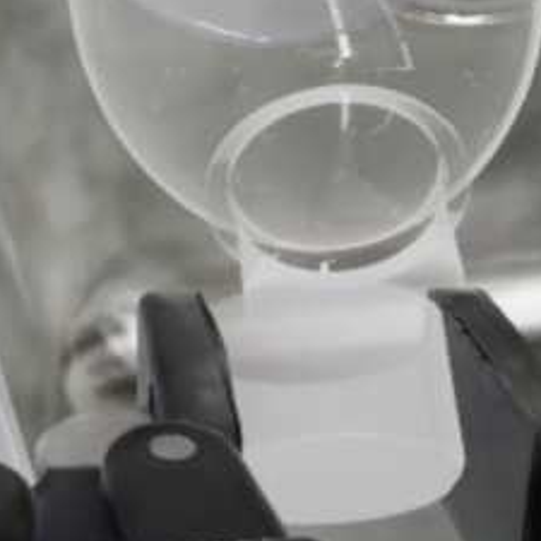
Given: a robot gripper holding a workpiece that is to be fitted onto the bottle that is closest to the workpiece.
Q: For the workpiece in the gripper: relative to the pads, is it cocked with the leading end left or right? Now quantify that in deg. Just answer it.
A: 0°
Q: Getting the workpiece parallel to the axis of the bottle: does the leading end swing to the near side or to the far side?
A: Far side
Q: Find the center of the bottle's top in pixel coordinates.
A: (337, 199)
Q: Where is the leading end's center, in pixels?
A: (312, 335)
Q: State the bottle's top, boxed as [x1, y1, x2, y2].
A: [205, 94, 471, 292]
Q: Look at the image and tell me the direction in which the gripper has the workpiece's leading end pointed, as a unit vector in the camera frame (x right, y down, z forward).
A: [-0.01, -0.85, 0.52]
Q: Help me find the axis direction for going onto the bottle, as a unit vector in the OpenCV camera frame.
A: [0.04, -0.63, 0.77]
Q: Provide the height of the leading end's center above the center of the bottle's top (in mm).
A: 22.7 mm
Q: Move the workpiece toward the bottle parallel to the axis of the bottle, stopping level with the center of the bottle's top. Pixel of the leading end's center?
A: (294, 203)
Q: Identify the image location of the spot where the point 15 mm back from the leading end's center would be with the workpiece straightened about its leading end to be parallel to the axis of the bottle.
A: (326, 437)
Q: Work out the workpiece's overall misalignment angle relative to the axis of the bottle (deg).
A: 19°
